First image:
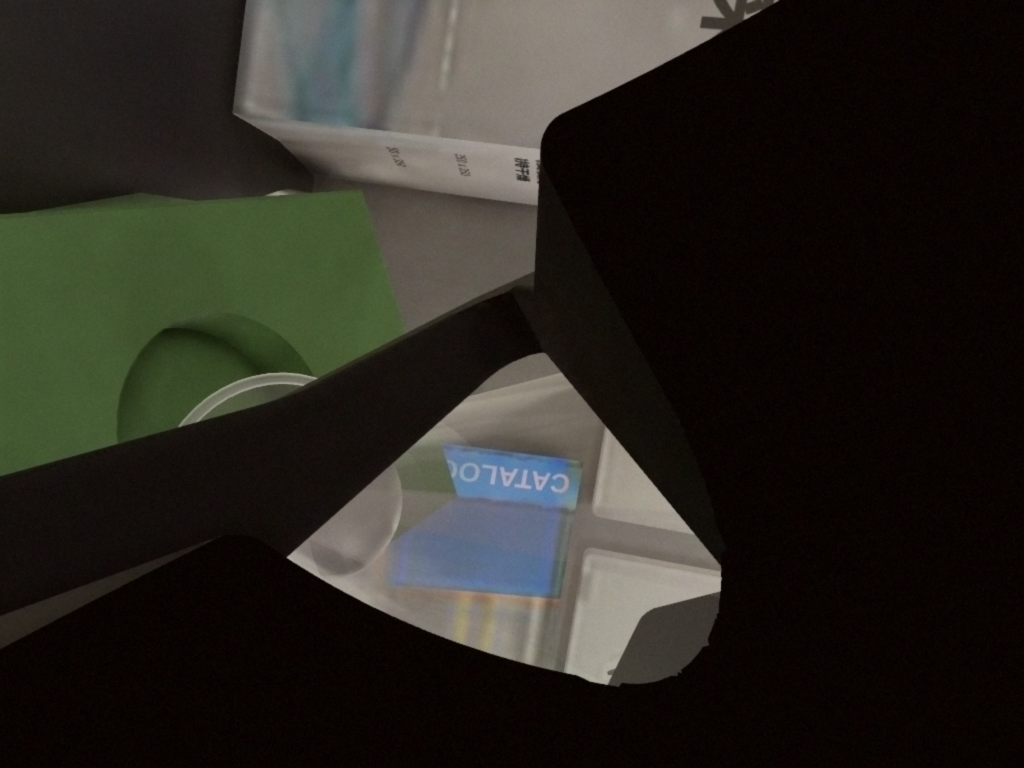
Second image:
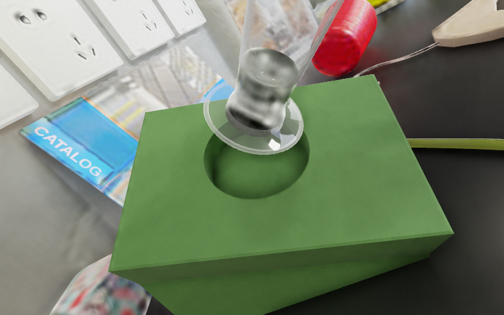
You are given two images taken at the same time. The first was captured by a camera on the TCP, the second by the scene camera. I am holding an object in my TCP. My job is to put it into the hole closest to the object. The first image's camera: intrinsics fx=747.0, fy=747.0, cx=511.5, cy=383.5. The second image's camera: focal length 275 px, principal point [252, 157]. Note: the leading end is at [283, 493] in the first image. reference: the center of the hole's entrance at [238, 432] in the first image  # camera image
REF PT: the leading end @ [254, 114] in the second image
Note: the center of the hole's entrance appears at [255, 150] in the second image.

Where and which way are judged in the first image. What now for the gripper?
Tilt the object's back end 5° toward the top of the picture and 22° further from the camera, pivoting on its leading end. Move the object 14 mm toward the top of the picture. Then guide it straight in.

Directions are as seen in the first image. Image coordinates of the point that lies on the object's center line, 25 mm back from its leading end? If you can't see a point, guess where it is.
[332, 502]

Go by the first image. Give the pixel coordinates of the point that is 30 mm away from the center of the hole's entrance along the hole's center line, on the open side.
[341, 409]

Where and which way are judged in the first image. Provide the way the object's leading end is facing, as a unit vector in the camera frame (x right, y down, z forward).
[-0.58, 0.06, 0.81]

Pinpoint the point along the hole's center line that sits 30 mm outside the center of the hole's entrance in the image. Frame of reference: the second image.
[243, 104]

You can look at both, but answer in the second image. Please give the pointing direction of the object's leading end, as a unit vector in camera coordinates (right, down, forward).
[-0.23, 0.58, 0.78]

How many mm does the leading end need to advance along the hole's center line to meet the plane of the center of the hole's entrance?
10 mm

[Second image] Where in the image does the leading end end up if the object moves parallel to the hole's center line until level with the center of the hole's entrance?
[257, 128]

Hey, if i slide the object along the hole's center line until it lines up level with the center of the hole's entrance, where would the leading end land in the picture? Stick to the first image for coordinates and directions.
[251, 497]
